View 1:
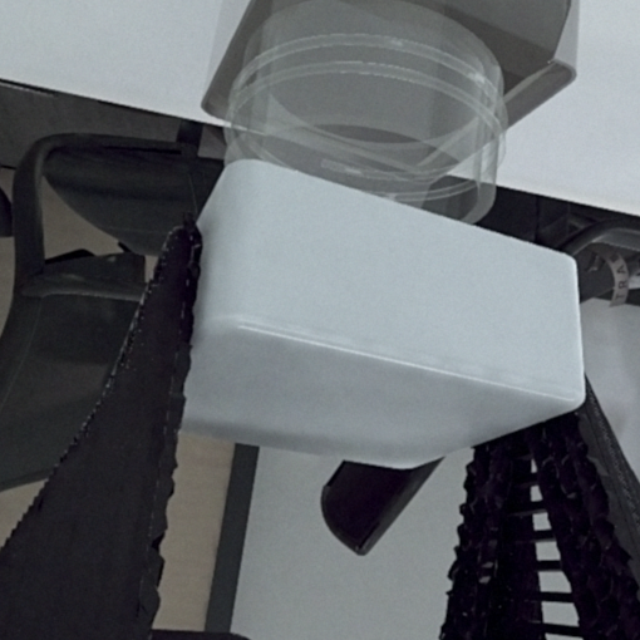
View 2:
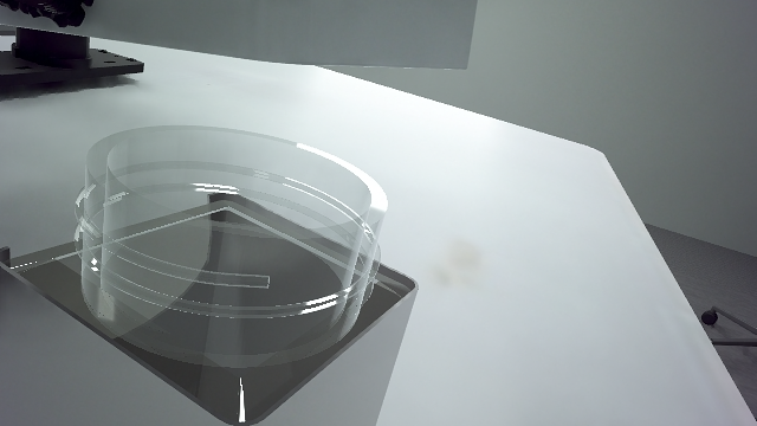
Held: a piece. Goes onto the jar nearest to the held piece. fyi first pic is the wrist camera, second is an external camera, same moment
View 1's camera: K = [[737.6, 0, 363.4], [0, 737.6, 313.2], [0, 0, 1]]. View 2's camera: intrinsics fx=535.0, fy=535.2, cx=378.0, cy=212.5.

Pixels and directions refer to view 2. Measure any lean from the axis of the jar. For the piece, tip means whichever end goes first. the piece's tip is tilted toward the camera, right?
yes
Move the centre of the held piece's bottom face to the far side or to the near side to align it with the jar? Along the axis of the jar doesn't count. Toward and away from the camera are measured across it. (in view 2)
near side
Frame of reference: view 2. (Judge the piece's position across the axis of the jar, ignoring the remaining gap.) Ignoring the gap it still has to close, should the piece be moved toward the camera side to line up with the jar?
Yes
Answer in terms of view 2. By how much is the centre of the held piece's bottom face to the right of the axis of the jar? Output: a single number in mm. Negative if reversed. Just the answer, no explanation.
-3
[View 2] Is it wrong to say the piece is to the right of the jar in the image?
Yes
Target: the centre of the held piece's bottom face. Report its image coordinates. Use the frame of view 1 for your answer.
(346, 286)
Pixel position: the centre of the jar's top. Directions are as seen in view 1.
(359, 188)
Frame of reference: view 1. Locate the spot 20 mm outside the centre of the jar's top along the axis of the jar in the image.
(345, 285)
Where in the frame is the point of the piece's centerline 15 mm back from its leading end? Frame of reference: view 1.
(341, 364)
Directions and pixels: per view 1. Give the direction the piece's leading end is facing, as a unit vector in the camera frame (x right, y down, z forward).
[0.05, -0.91, 0.41]
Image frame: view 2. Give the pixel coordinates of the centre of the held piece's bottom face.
(249, 47)
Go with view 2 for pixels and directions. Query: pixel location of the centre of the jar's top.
(248, 171)
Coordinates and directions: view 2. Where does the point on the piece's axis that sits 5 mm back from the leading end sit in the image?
(250, 16)
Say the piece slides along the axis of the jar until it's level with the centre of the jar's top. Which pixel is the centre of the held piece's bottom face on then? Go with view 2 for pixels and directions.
(232, 166)
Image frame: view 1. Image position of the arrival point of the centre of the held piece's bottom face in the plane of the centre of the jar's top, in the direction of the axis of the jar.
(361, 180)
